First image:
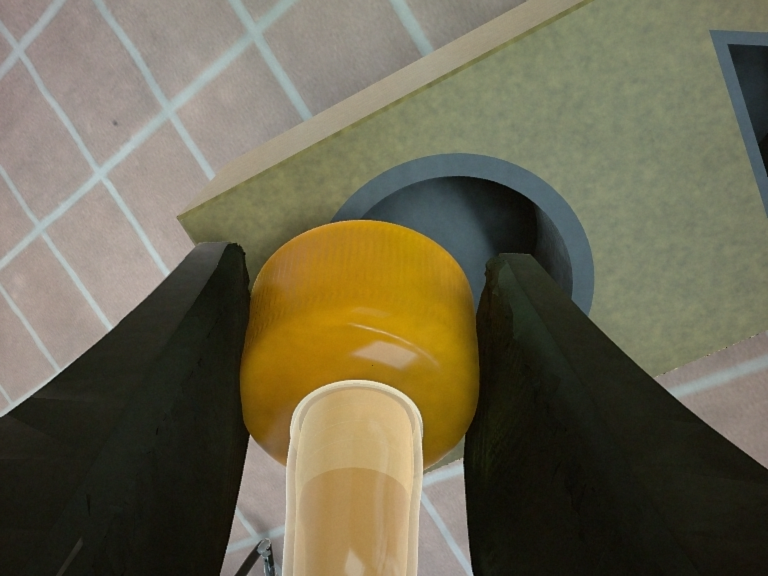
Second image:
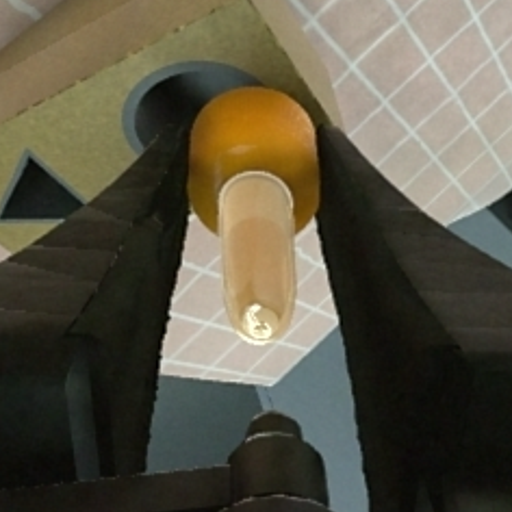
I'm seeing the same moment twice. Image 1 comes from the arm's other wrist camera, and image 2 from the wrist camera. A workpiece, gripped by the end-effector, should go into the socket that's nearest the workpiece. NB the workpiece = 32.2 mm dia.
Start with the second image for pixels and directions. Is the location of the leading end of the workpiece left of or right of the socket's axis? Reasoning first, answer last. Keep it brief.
Leading end at (252, 141), socket at (202, 125)
Gap along the axis ≈ 6.5 mm
Pushed straight in, it lands at (251, 123)
Its miss has a component of 49.7 px right
Scale that way ≈ 3.66 px/mm
Offset = 49.7 / 3.66 = 13.6 mm
=> right
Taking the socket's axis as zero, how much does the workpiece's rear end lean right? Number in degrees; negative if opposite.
0
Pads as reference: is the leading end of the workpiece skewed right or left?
left
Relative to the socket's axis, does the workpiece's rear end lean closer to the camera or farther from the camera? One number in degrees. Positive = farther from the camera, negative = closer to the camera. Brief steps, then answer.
If it were straight, the workpiece would be seen about 46° from end-on
It's seen about 34° from end-on
Its rear end leans 46 - 34 = 12° closer to the camera, so its leading end points farther from the camera
=> -12
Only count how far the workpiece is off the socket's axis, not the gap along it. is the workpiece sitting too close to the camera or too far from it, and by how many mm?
too close to the camera, 1.2 mm
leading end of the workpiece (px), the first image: (362, 312)
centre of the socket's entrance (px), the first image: (452, 294)
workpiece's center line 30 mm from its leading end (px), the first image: (352, 477)
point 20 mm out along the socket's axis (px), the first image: (466, 356)
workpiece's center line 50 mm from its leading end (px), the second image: (263, 330)
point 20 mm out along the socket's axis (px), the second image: (196, 187)
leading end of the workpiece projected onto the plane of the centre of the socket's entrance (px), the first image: (363, 294)
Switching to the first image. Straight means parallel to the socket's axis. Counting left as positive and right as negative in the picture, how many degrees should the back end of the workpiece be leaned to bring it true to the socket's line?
-2°
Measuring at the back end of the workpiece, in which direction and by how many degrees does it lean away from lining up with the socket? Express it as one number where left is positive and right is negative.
+2°
